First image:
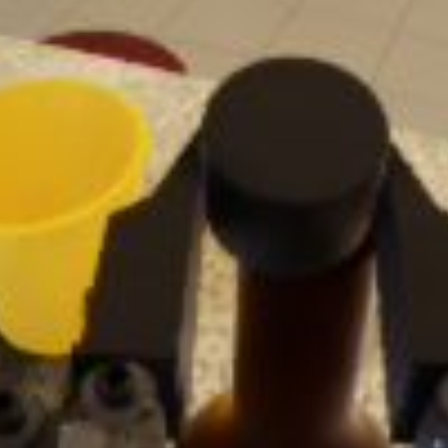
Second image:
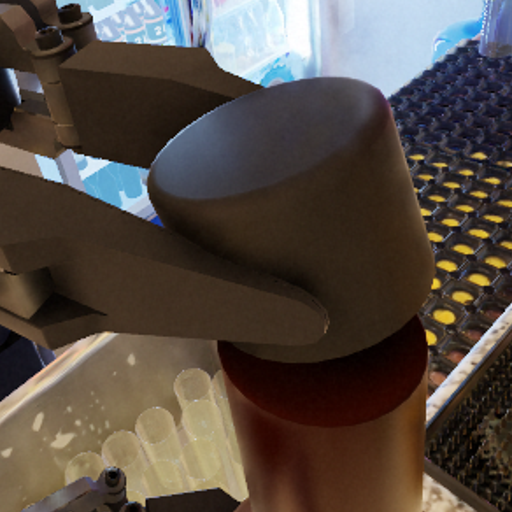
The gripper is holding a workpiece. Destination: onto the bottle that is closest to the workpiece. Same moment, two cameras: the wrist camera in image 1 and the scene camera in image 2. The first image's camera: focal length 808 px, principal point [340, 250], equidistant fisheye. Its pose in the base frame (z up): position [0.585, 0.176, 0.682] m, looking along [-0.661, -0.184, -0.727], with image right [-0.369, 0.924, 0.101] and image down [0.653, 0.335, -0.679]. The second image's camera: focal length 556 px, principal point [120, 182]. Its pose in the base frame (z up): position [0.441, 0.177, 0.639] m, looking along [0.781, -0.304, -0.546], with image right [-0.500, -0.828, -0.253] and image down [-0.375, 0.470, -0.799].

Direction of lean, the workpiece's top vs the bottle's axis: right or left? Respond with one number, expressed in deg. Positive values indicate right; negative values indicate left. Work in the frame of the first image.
1

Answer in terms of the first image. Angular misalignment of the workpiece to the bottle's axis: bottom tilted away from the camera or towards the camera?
away

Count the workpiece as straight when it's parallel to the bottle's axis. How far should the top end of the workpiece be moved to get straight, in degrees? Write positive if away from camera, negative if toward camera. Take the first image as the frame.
+14°

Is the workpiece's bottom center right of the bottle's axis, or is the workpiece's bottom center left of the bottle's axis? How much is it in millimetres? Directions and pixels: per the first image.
5 mm left

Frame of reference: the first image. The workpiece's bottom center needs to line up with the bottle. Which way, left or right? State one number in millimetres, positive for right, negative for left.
5

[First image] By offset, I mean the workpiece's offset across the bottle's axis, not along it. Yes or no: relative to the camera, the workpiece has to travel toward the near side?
No

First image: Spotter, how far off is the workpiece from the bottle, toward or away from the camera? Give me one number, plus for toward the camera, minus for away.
+2 mm
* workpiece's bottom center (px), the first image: [288, 202]
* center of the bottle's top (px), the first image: [311, 217]
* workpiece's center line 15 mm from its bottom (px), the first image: [292, 155]
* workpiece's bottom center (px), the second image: [312, 276]
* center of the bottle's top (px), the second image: [315, 330]
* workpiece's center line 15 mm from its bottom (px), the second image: [277, 191]
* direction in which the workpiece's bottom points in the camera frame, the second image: [0.44, 0.81, 0.38]
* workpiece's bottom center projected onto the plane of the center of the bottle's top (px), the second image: [315, 302]
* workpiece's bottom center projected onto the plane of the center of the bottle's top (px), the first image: [286, 222]

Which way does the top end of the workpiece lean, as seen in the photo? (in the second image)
Left

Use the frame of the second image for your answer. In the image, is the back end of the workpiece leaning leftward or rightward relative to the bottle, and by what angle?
Leftward, 13°

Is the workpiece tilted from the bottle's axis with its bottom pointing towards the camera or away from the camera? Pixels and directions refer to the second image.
towards

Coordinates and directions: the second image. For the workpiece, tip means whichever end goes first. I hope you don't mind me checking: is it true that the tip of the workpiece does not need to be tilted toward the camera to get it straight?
Yes
